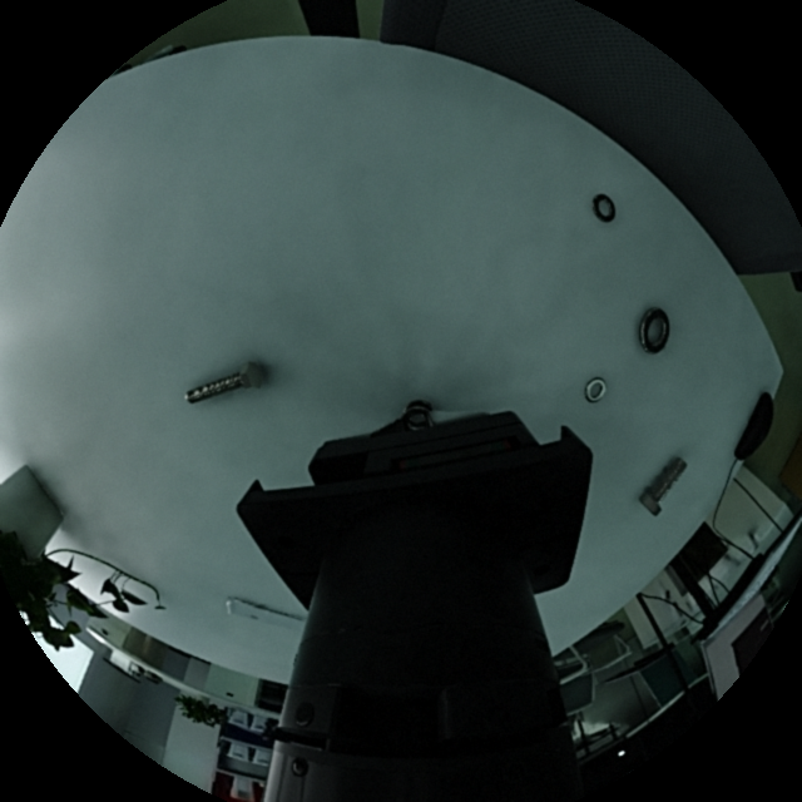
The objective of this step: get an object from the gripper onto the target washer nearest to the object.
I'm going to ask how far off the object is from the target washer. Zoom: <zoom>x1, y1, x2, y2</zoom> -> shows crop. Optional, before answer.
<zoom>350, 340, 480, 470</zoom>
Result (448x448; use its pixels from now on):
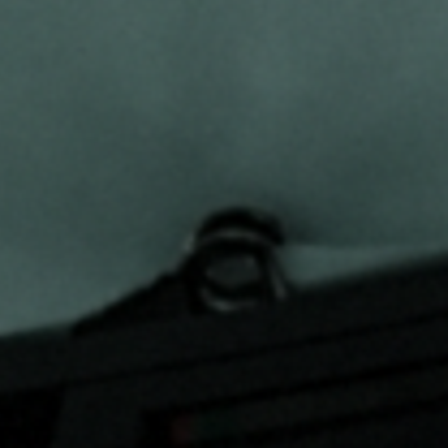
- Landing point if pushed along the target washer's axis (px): (225, 244)
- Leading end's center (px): (232, 282)
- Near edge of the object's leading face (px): (222, 230)
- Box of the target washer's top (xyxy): [184, 210, 291, 305]

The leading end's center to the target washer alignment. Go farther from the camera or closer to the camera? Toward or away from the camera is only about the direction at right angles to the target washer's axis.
Farther

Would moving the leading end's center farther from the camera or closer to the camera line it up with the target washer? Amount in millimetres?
4 mm farther
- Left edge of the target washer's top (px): (185, 269)
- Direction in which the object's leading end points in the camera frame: [0.02, -0.41, 0.91]
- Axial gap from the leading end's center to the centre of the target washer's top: 14 mm
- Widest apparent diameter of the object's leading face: 116 px
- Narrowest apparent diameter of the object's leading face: 102 px
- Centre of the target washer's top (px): (238, 259)

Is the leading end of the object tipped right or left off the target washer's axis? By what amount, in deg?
3 deg right
